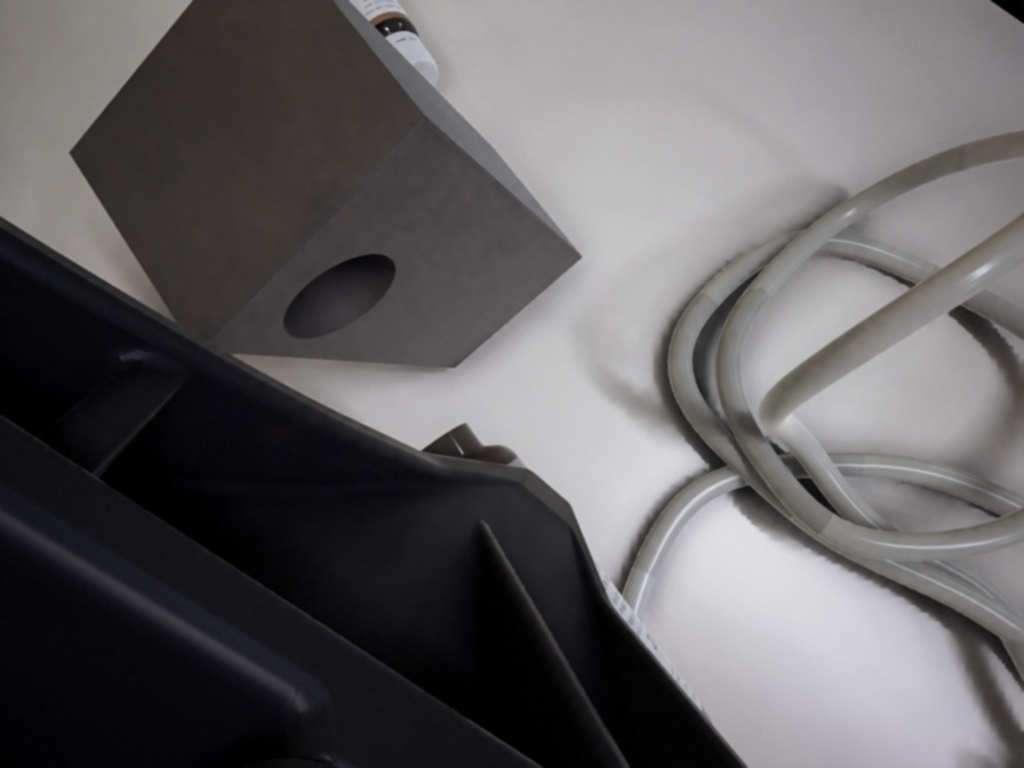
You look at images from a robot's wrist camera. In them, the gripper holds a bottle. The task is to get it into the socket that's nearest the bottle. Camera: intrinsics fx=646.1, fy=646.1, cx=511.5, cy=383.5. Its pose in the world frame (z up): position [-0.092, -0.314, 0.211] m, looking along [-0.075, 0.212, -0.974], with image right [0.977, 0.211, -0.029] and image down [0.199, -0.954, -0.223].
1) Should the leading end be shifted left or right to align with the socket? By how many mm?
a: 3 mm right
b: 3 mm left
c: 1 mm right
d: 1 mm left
a
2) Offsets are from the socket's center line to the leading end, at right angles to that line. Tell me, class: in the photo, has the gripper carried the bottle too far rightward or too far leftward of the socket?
It has carried it too far leftward.
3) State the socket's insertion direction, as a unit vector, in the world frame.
[-0.75, 0.67, 0.00]
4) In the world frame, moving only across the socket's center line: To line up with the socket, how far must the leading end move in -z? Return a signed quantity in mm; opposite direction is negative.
+2
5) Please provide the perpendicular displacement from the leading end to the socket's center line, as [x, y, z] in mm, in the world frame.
[1.6, 1.8, -1.7]
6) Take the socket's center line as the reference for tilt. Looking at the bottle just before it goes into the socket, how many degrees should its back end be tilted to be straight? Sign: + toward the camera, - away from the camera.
+5°
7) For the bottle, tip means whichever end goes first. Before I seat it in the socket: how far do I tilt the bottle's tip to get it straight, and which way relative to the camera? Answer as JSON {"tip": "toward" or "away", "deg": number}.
{"tip": "away", "deg": 5}
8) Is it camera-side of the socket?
Yes.
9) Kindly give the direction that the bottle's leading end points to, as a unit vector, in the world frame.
[-0.75, 0.66, 0.08]
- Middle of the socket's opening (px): [341, 298]
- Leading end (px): [431, 448]
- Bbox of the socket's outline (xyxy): [283, 254, 395, 338]
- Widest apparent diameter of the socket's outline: 128 px
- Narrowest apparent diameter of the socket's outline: 57 px
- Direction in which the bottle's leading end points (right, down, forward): [-0.60, -0.80, 0.11]
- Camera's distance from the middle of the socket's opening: 13.4 cm
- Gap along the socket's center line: 36 mm
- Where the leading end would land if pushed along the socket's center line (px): [328, 302]
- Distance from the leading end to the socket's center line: 3 mm
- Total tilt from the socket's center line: 5 degrees
